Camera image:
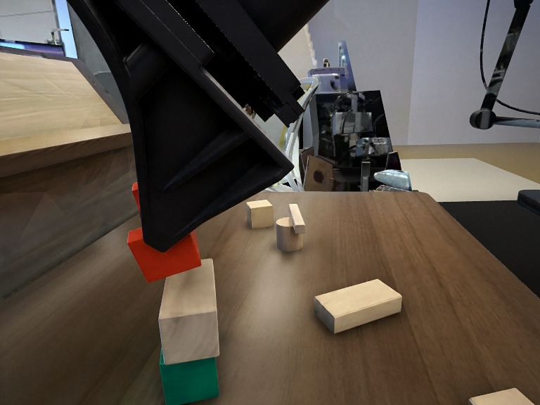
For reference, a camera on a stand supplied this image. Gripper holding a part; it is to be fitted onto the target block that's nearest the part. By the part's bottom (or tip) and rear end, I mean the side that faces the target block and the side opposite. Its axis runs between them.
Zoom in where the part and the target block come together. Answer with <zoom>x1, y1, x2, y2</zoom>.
<zoom>90, 170, 270, 350</zoom>
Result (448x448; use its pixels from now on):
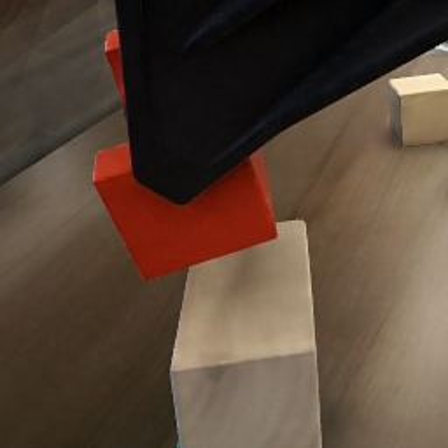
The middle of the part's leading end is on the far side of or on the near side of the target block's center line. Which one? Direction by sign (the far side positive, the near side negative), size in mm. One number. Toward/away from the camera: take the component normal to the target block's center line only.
14
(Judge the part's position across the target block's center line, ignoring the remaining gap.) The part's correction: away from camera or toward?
Toward the camera.
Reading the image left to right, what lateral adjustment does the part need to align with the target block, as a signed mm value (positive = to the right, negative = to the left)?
+6 mm
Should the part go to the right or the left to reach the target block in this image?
The right
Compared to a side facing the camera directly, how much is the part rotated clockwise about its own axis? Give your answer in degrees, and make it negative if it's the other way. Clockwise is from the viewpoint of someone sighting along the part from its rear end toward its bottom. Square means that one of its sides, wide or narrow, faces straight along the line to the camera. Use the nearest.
12
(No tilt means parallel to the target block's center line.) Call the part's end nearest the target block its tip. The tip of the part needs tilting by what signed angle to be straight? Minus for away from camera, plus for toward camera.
+16°
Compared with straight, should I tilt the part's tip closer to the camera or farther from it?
Closer to the camera.
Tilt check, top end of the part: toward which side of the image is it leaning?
Left
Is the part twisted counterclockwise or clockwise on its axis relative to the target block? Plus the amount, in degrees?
Counterclockwise, 3°
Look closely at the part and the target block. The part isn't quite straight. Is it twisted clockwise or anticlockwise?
anticlockwise
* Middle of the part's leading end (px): (205, 174)
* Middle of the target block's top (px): (247, 281)
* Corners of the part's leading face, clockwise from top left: (145, 122), (253, 90), (279, 238), (142, 283)
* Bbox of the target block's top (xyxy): [166, 217, 316, 370]
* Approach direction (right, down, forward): [0.04, 0.95, 0.29]
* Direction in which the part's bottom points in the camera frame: [0.16, 0.80, 0.58]
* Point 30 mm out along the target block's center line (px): (232, 164)
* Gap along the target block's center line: 23 mm
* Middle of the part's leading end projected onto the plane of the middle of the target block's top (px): (216, 259)
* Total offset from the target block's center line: 15 mm
